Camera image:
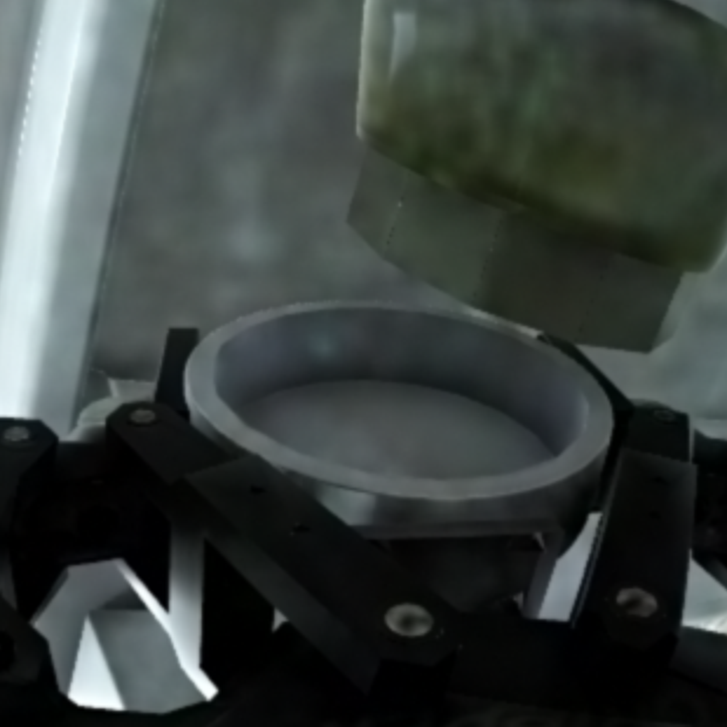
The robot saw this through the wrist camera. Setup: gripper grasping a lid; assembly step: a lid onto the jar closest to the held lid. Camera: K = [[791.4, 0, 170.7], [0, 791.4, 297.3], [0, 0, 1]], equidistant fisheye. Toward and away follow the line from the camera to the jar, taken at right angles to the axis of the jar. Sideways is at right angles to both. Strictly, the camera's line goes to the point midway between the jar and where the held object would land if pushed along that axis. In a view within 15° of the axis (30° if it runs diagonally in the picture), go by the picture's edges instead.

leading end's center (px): [402, 374]
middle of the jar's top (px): [511, 267]
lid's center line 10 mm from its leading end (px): [395, 426]
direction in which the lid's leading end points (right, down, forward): [0.01, -0.94, -0.34]
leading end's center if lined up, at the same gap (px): [479, 347]
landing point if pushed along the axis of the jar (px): [437, 281]

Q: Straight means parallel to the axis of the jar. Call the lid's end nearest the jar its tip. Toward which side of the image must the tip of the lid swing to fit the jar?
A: Right

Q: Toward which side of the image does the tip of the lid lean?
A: Left

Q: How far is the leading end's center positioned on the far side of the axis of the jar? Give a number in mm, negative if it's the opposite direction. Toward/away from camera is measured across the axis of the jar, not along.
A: -27

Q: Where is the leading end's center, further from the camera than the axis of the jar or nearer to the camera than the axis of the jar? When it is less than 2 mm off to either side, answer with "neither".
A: nearer
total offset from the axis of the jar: 29 mm
